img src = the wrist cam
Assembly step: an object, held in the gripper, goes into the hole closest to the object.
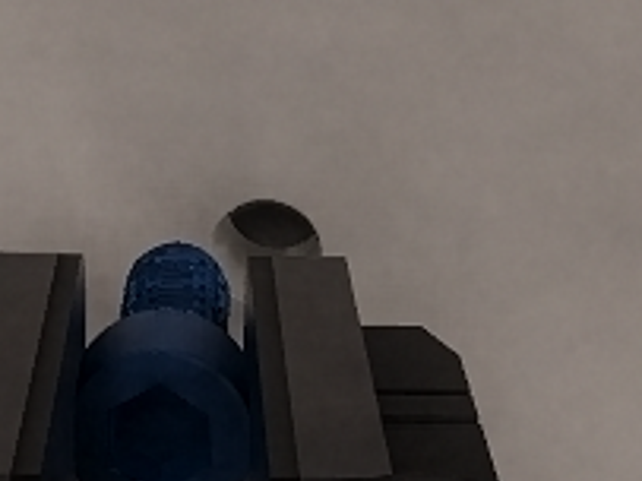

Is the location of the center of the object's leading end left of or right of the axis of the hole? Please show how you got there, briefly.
Leading end at (177, 292), hole at (265, 254)
Gap along the axis ≈ 9.8 mm
Pushed straight in, it lands at (190, 250)
Its miss has a component of 73.3 px left
Scale that way ≈ 12.3 px/mm
Offset = 73.3 / 12.3 = 6.0 mm
Final answer: left
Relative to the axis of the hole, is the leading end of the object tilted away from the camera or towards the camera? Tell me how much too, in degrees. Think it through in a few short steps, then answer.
If it were straight, the object would be seen about 21° from end-on
It's seen about 20° from end-on
Its rear end leans 21 - 20 = 1° towards the camera, so its leading end points away from the camera
Final answer: away, 1°
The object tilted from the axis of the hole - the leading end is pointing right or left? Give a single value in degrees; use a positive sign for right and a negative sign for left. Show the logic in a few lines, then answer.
Leading end at (177, 292)
20 mm back along its center line: (165, 392)
If it were straight, that would be at (146, 392)
The difference has a component of 18.0 px right
At about 14.49 px/mm, that's 18.0 / 14.49 = 1.2 mm
Its rear end leans asin(1.2 / 20) = 3° that way, so its leading end points left
Final answer: -3
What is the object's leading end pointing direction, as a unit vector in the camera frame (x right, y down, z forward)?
[0.03, -0.29, 0.96]
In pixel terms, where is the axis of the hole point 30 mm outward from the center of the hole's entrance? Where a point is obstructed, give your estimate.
(234, 398)
